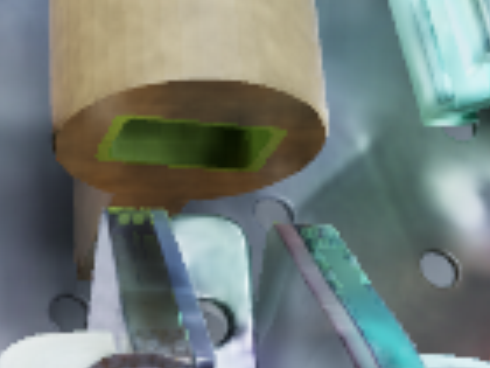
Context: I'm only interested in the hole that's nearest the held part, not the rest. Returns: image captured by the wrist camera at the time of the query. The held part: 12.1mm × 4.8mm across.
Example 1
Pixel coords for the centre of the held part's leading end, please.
(193, 219)
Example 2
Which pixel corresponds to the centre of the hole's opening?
(188, 144)
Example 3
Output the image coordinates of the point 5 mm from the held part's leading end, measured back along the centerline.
(195, 261)
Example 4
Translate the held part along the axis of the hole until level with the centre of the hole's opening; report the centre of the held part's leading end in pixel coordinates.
(189, 153)
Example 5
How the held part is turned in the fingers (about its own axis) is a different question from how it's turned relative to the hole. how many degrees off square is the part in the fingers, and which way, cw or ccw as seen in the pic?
7° ccw
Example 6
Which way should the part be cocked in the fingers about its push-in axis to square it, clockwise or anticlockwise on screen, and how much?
clockwise, 7°
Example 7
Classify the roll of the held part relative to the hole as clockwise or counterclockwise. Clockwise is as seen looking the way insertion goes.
counterclockwise
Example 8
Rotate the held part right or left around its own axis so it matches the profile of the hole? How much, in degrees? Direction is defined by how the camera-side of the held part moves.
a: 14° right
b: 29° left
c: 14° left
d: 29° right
a
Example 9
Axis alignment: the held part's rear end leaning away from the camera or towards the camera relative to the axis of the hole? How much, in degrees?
6° away
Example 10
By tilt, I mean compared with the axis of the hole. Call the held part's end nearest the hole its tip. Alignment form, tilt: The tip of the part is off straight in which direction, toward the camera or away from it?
The tip is off straight by 6° toward the camera.
